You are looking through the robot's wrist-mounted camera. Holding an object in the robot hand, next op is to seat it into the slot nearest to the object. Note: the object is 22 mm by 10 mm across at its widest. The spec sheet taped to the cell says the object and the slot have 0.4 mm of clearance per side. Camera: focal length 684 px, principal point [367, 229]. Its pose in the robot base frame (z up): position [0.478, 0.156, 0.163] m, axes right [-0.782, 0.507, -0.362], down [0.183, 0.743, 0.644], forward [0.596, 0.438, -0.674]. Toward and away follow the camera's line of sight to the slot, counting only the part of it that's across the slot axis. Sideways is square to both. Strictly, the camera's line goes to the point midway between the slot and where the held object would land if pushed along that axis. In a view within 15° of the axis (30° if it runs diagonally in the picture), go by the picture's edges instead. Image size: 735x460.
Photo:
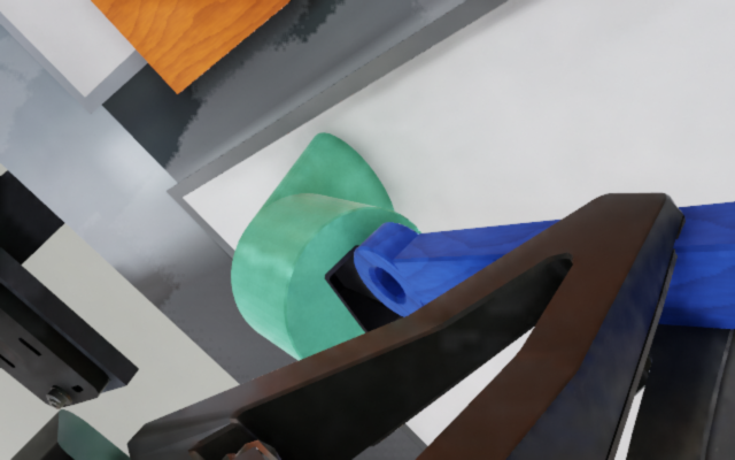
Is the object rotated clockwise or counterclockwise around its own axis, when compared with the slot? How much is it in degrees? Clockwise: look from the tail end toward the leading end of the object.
Clockwise, 3.0 deg
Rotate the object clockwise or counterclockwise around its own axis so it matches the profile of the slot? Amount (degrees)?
Counterclockwise, 3.0 deg
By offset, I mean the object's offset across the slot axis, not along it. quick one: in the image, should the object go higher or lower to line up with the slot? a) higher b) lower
b
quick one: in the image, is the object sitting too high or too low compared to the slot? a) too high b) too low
a
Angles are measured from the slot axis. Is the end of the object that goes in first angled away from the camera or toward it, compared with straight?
away
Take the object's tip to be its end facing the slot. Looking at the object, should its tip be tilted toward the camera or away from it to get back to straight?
toward
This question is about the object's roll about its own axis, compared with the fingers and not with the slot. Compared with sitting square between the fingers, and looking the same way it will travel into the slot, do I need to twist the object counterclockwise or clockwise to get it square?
counterclockwise
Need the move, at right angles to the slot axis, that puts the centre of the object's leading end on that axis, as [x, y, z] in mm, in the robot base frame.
[2.3, 5.3, 4.3]
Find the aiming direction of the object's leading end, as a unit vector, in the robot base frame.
[0.91, 0.18, -0.37]
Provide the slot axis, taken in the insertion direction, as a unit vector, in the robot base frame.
[0.88, 0.00, -0.47]
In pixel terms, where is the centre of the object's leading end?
[377, 271]
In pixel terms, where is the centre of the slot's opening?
[366, 296]
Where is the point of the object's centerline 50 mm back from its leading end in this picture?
[514, 269]
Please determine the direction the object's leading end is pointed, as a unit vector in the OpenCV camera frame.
[-0.48, 0.06, 0.87]
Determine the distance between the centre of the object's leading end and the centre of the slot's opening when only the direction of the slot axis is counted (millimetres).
4.0 mm
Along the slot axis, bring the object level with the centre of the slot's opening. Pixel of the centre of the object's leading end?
[369, 268]
